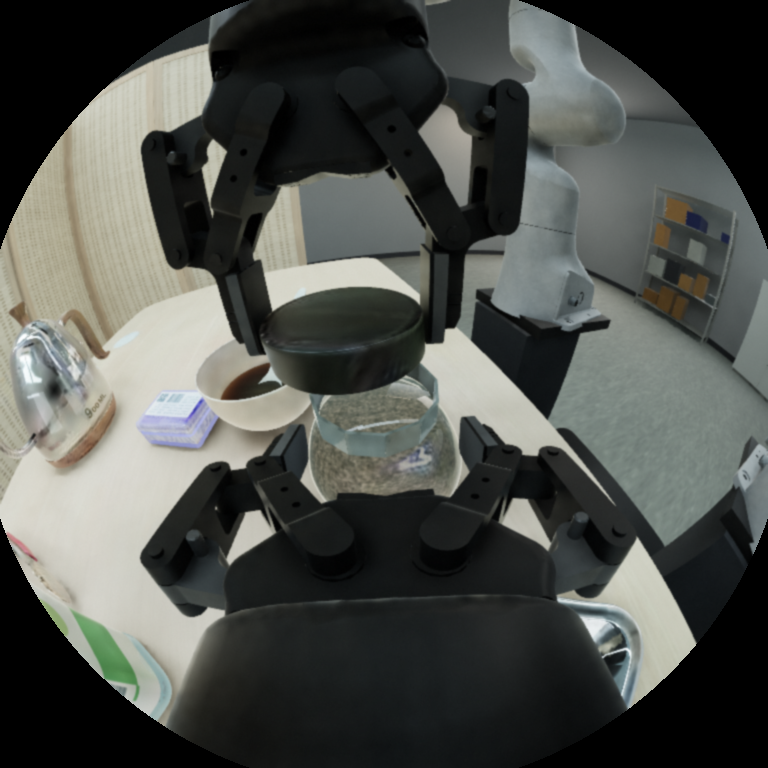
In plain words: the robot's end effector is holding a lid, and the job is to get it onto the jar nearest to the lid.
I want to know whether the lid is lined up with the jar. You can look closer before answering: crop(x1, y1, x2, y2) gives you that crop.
crop(280, 230, 570, 520)
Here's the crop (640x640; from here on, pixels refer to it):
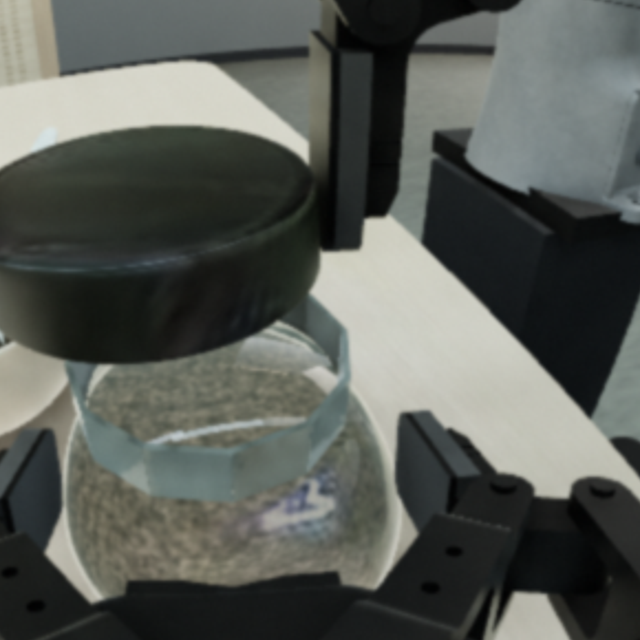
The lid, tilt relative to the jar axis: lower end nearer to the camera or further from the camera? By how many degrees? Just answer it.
0°
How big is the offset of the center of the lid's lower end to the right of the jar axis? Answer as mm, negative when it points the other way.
-10.3
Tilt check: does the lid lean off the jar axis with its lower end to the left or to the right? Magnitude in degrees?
0°
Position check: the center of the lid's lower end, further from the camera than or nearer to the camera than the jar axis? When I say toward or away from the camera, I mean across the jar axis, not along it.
Further
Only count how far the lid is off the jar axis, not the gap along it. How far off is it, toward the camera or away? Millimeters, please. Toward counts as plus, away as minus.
-3.6 mm
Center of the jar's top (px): (207, 346)
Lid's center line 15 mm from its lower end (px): (139, 187)
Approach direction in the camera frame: [0.04, 0.80, 0.60]
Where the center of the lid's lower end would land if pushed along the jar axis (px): (158, 341)
